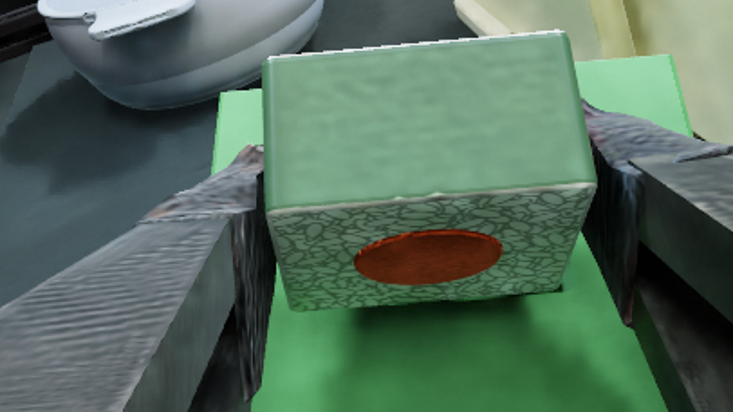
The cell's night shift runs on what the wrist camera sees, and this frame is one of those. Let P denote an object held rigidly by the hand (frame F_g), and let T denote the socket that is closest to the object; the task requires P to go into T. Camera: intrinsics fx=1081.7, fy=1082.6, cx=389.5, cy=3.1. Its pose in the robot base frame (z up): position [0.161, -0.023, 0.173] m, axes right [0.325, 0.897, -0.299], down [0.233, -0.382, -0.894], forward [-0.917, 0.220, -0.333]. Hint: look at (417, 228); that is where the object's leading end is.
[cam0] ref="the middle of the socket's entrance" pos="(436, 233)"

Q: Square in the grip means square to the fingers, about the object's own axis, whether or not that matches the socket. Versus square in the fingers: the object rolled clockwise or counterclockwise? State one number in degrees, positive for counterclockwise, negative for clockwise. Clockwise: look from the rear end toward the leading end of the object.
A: -1
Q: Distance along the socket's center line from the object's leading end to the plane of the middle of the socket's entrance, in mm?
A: 9.3 mm
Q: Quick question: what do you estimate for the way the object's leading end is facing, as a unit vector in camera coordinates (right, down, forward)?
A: [0.02, 0.52, 0.85]
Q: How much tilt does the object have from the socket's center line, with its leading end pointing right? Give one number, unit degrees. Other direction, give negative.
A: -4
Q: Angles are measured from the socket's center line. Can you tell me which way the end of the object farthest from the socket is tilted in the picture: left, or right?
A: Right
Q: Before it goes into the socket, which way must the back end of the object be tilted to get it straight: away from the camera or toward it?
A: The back end must be tilted 12° away from the camera.
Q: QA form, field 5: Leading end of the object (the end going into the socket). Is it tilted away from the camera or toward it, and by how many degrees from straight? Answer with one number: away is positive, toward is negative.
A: 12°
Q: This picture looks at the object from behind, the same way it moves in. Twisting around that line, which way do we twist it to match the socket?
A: Clockwise.
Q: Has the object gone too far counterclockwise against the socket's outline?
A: Yes
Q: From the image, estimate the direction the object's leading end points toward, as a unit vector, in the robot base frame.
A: [-0.65, 0.01, -0.76]
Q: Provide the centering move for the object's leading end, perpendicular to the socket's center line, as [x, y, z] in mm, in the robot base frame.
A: [-2.9, 4.0, 1.6]
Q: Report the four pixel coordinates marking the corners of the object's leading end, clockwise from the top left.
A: (284, 170), (535, 148), (559, 291), (289, 315)
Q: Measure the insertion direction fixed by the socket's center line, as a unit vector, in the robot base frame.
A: [-0.47, 0.00, -0.88]
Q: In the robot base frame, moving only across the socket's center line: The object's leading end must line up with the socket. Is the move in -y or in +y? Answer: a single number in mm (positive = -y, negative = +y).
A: -4.0
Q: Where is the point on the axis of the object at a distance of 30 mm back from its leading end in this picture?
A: (417, 141)
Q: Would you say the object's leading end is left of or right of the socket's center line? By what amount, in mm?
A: left, 2.7 mm
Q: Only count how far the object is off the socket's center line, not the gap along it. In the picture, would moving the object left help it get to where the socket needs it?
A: No
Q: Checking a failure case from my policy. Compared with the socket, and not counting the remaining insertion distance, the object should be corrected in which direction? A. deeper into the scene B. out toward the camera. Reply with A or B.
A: A
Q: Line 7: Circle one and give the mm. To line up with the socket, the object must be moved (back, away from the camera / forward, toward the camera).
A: Back, away from the camera, 4.4 mm
